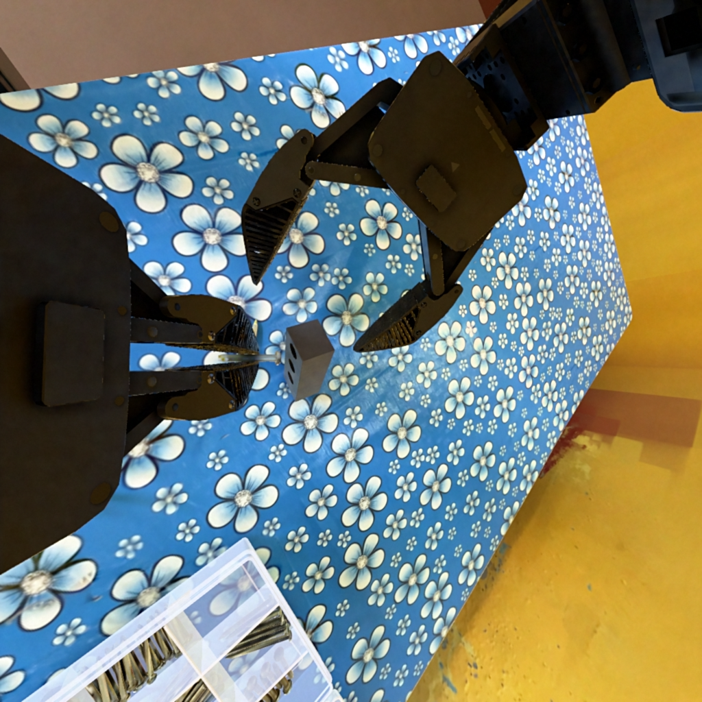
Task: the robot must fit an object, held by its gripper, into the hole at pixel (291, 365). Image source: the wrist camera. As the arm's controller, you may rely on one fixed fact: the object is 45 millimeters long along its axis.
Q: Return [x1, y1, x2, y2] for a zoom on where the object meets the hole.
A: [210, 310, 310, 410]
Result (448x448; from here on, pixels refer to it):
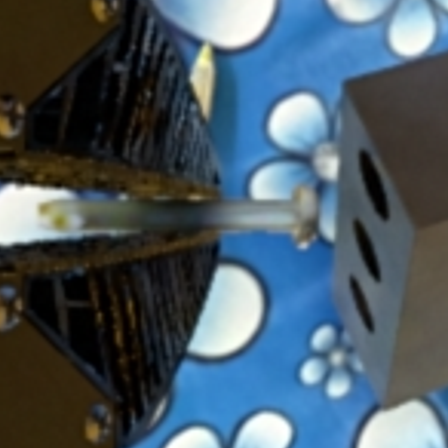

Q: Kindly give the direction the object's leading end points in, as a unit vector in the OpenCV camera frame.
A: [0.85, 0.01, 0.52]

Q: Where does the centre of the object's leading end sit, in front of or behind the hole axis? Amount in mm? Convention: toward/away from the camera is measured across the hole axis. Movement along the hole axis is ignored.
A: Can't tell exactly from this view: probably between 5 mm in front and 7 mm behind. A closer look or another angle would help.

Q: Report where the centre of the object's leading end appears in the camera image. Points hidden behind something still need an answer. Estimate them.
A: (316, 214)

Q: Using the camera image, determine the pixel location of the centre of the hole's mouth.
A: (366, 250)

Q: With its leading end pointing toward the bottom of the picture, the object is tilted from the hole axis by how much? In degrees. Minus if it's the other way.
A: 18

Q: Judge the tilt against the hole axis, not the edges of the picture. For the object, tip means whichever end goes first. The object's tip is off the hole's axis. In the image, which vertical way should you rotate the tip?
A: Up

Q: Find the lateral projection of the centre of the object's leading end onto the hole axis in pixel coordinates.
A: (334, 262)

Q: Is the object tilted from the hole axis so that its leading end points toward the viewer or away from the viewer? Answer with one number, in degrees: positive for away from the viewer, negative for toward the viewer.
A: 7

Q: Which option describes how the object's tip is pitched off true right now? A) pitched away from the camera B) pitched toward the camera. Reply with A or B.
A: A

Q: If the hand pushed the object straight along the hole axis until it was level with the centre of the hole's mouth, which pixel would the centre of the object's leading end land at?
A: (349, 203)

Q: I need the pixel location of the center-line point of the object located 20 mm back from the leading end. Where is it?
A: (201, 215)

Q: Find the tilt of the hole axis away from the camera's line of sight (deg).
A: 78
